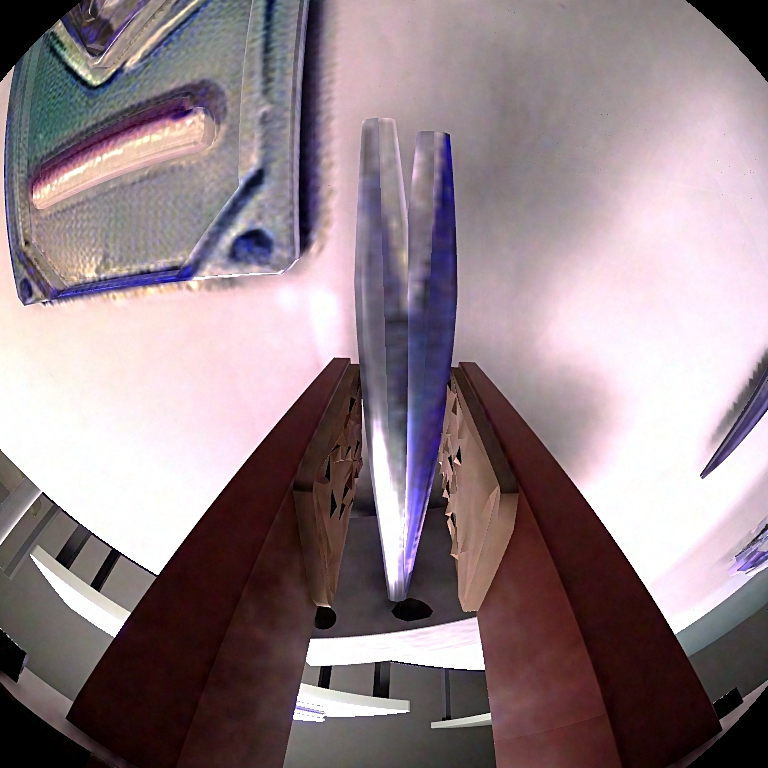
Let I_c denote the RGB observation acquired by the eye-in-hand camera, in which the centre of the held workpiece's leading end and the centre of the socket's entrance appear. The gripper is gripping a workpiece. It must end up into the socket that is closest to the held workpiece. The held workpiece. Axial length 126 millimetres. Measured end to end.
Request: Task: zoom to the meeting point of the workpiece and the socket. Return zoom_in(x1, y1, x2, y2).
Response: zoom_in(340, 530, 470, 660)
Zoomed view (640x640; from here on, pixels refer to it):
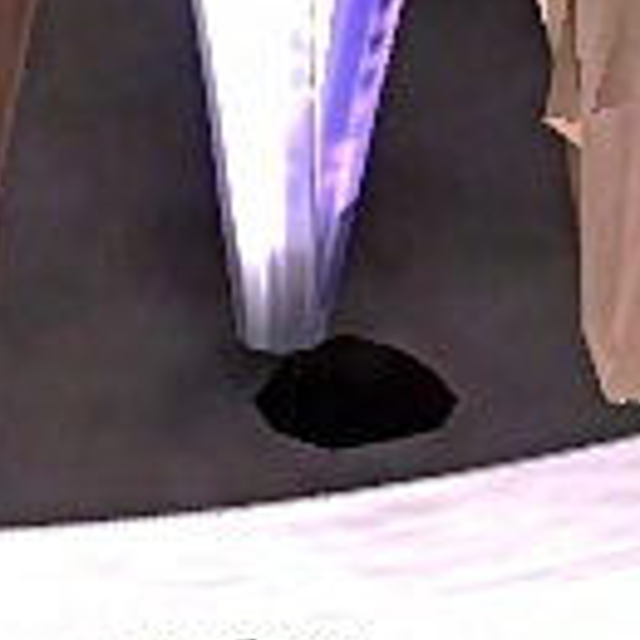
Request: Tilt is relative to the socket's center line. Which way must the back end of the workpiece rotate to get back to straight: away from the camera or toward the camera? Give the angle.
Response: Toward the camera, 4°
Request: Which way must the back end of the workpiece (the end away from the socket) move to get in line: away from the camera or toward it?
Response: Toward it
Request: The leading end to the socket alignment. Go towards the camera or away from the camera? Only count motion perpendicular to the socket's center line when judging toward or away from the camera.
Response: towards
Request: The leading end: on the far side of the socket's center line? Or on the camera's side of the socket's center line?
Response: far side
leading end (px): (282, 335)
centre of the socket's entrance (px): (353, 389)
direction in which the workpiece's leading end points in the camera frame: [0.01, 0.91, 0.41]
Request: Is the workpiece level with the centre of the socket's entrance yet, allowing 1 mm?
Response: yes
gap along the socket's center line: 0.1 mm
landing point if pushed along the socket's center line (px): (282, 335)
